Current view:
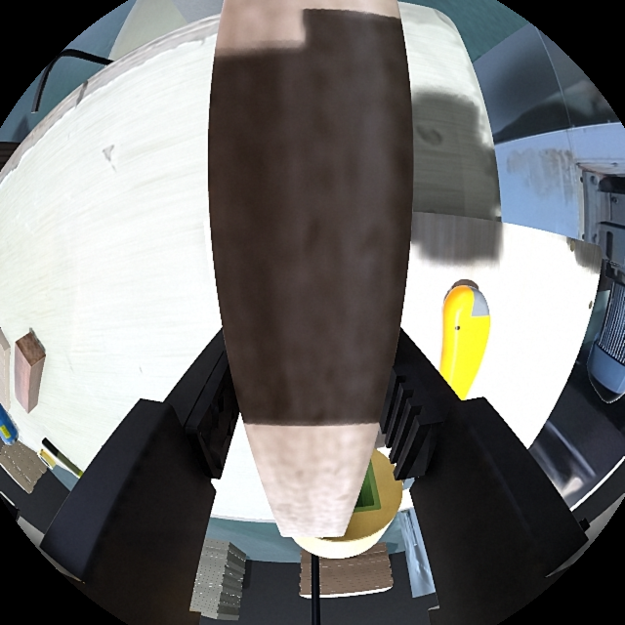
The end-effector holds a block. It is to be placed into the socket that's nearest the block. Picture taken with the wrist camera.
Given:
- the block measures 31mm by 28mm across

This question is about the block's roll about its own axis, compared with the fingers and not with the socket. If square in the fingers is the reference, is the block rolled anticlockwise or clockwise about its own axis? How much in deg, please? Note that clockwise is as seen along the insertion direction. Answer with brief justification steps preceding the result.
Across its leading end, its midline runs from (282, 513) to (342, 513)
Square in the fingers, that would run from (282, 514) to (342, 513)
So it's rolled about 0°
Final answer: 0°
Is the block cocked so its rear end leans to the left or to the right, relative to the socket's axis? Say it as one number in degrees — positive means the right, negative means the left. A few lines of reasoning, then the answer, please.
Leading end at (312, 514)
50 mm back along its center line: (312, 471)
If it were straight, that would be at (310, 467)
The difference has a component of 2.2 px to the right
At about 2.65 px/mm, that's 2.2 / 2.65 = 0.8 mm
Its rear end leans asin(0.8 / 50) = 1° that way, so its leading end points to the left
Final answer: 1
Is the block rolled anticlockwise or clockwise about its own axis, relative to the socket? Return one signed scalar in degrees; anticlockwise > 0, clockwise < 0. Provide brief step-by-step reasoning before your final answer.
Across its leading end, its midline runs from (282, 513) to (342, 513)
Matched to the socket, that would run from (282, 514) to (342, 513)
So it's rolled about 0°
Final answer: 0
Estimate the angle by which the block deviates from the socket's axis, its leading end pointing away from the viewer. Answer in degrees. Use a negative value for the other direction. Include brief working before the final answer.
If it were straight, the block would be seen about 22° from end-on
It's seen about 20° from end-on
Its rear end leans 22 - 20 = 2° toward the viewer, so its leading end points away from the viewer
Final answer: 2
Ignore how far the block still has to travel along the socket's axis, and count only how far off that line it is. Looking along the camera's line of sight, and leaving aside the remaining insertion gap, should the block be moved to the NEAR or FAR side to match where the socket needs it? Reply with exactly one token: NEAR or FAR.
FAR
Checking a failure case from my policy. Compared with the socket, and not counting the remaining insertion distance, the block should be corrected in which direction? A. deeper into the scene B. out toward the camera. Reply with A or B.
A
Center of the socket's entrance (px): (341, 485)
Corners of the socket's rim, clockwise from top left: (311, 465), (366, 462), (374, 505), (311, 509)
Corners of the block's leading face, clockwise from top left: (284, 492), (340, 491), (344, 536), (281, 537)
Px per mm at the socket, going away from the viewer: 1.3
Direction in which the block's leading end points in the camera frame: [0.00, 0.92, 0.40]
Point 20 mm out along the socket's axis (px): (343, 469)
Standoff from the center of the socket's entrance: 9.5 mm
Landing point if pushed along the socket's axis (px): (312, 520)
